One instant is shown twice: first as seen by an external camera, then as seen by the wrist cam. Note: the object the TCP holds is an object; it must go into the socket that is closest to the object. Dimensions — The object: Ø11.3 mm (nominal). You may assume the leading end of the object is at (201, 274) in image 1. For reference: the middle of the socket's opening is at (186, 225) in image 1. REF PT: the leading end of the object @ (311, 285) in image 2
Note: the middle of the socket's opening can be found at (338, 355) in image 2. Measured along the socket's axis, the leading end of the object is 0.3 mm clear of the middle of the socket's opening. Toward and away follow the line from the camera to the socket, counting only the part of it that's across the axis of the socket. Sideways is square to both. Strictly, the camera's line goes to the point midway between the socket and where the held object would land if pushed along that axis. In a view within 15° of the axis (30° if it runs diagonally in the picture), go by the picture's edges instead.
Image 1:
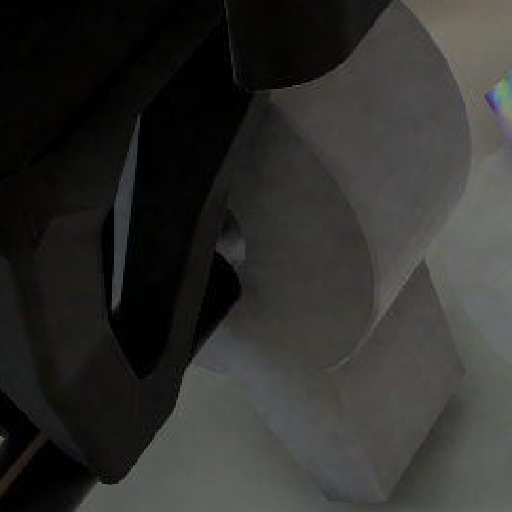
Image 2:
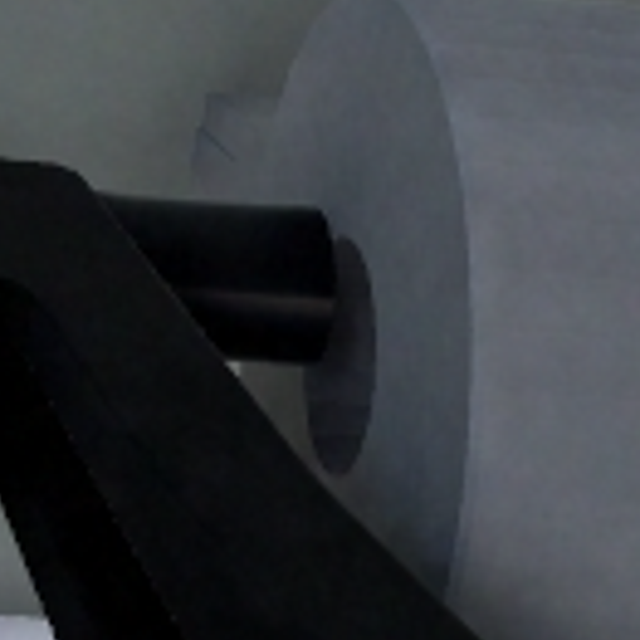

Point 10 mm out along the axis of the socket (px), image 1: (144, 276)
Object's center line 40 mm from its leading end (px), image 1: (22, 496)
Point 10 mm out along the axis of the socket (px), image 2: (196, 344)
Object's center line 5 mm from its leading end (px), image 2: (243, 281)
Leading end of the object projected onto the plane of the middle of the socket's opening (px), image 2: (314, 285)
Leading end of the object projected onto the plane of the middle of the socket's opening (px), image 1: (202, 273)

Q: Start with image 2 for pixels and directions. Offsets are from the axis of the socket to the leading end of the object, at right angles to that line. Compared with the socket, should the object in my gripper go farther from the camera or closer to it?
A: It should go closer to the camera.

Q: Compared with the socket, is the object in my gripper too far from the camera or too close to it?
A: It's too far from the camera.
